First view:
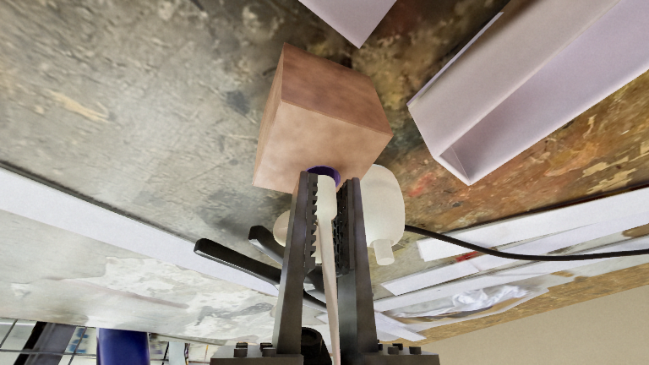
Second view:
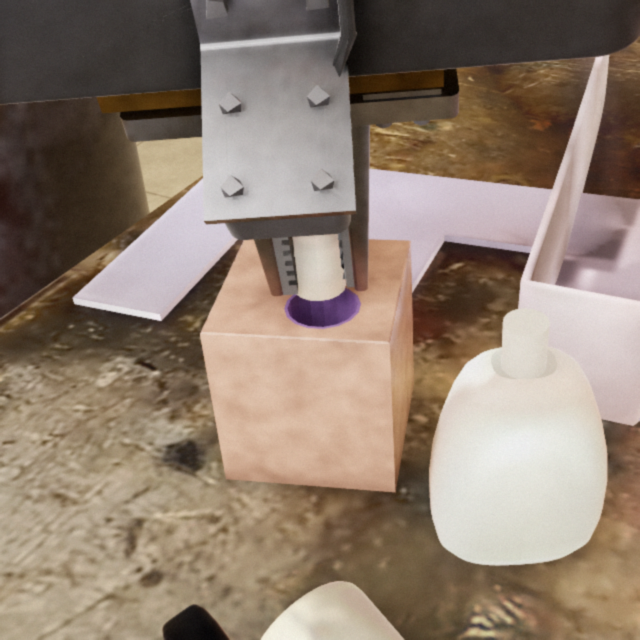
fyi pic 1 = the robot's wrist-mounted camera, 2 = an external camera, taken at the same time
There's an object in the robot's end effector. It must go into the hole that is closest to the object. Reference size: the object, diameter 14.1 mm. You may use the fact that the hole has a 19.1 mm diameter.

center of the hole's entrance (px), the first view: (320, 180)
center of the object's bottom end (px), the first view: (320, 185)
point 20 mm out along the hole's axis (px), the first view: (322, 212)
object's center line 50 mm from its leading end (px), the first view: (329, 286)
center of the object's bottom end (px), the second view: (319, 286)
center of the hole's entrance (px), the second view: (322, 306)
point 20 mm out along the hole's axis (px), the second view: (317, 244)
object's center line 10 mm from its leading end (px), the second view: (316, 255)
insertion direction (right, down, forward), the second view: [0.07, 0.81, 0.58]
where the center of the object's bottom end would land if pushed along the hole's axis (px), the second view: (321, 302)
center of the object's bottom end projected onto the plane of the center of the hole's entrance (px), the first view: (320, 177)
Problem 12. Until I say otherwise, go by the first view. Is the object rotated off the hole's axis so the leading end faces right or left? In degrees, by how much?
0.0 degrees
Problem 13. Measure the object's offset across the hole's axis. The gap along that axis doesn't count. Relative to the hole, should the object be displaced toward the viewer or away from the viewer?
Away from the viewer
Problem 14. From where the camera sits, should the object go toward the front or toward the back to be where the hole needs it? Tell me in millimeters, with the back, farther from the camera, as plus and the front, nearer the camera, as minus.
+1.9 mm
